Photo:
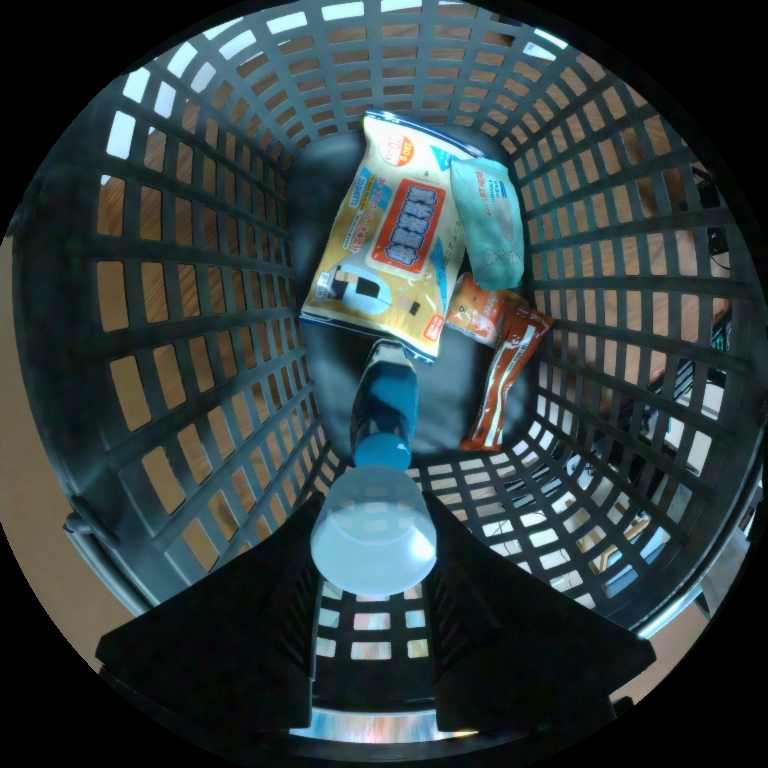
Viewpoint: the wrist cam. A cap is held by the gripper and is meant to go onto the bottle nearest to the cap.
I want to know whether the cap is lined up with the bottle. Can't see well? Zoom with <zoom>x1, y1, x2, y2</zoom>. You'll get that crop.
<zoom>230, 400, 460, 630</zoom>
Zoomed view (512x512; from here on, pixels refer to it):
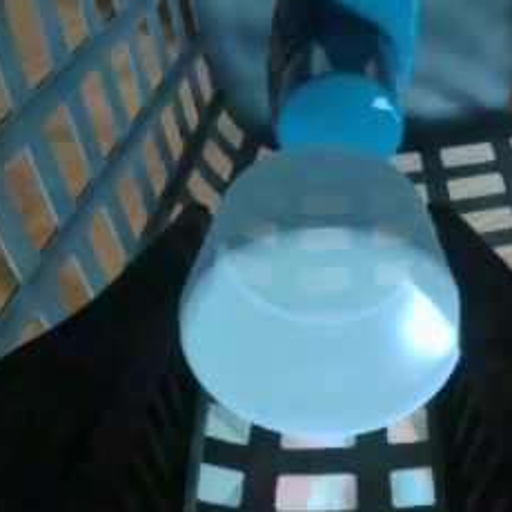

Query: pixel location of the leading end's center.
(322,240)

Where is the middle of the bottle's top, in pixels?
(340,132)

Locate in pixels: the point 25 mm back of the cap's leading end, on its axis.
(321,338)

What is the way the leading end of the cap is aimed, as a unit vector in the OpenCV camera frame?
[-0.02, -0.05, 1.00]

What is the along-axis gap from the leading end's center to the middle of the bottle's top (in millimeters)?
35 mm

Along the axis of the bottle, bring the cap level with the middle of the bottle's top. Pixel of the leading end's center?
(328,124)

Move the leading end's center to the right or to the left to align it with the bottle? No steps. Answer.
Right

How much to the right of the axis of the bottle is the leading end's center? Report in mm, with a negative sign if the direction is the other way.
-2

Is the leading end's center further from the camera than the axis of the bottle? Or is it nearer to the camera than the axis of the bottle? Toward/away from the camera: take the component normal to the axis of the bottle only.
Nearer

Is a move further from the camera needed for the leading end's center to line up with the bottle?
Yes

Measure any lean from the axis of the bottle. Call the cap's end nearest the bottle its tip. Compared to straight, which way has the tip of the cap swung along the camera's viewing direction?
Away from the camera

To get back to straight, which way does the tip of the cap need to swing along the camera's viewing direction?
Toward the camera
